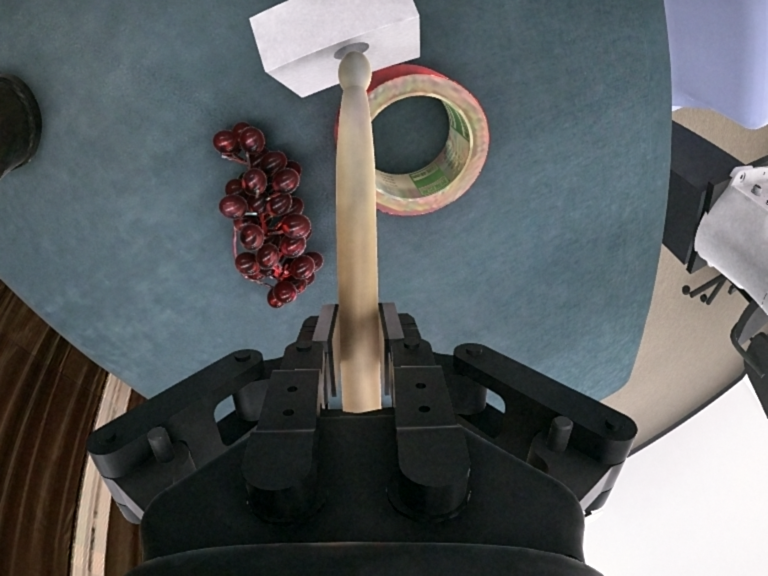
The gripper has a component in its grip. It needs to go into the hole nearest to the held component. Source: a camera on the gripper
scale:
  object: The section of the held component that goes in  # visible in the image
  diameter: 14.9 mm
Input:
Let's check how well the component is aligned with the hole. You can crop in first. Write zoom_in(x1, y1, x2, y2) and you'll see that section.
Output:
zoom_in(310, 10, 480, 180)
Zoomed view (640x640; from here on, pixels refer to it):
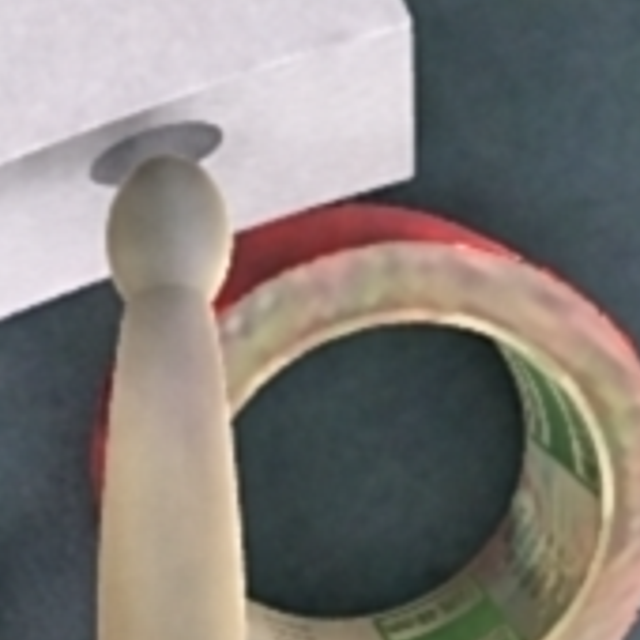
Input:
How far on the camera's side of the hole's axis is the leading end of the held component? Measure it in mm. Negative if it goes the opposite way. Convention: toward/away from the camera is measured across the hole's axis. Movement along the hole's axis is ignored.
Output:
9.9
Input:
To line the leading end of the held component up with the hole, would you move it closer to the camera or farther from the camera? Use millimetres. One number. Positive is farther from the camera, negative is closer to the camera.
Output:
9.9
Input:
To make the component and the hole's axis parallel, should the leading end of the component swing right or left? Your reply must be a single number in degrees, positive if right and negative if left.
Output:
-15.6
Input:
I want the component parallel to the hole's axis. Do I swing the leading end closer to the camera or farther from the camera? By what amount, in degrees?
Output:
closer, 12.8 deg
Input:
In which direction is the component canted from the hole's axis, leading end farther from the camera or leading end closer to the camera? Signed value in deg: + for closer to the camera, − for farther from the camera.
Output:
-12.8
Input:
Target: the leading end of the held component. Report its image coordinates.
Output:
[168, 160]
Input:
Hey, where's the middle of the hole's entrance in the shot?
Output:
[156, 154]
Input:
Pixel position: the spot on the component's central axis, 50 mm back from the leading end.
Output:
[170, 531]
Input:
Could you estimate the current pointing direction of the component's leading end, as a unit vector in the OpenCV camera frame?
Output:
[-0.02, -1.00, -0.03]
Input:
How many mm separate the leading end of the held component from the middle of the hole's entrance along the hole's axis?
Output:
5.4 mm
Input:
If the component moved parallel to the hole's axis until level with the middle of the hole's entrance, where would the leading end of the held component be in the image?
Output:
[155, 124]
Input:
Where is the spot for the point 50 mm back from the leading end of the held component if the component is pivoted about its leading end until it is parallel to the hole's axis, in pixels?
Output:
[297, 529]
